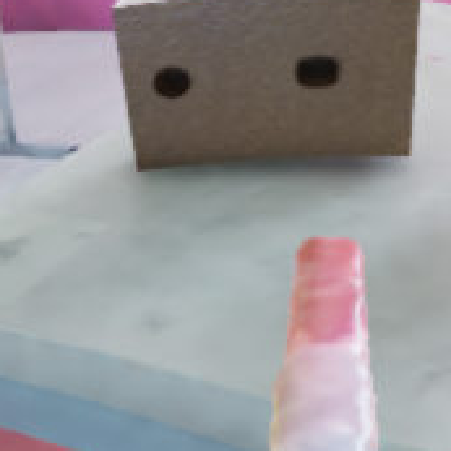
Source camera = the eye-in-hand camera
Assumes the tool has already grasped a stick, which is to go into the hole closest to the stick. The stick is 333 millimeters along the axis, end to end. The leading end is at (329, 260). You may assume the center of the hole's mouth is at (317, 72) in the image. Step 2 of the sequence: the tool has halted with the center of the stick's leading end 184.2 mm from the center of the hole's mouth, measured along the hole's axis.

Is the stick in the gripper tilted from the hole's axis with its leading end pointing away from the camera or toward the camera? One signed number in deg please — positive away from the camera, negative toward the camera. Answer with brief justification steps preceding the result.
Leading end at (329, 260)
50 mm back along its center line: (326, 343)
If it were straight, that would be at (336, 362)
The difference has a component of 18.8 px toward the camera
At about 3.2 px/mm, that's 18.8 / 3.2 = 5.9 mm
Its rear end leans asin(5.9 / 50) = 7° that way, so its leading end points away from the camera
So: +7

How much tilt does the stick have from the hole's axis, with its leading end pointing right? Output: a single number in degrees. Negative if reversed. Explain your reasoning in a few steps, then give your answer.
Leading end at (329, 260)
50 mm back along its center line: (326, 343)
If it were straight, that would be at (336, 362)
The difference has a component of 9.1 px left
At about 4.2 px/mm, that's 9.1 / 4.2 = 2.2 mm
Its rear end leans asin(2.2 / 50) = 3° that way, so its leading end points right
So: +3
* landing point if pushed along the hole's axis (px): (316, 72)
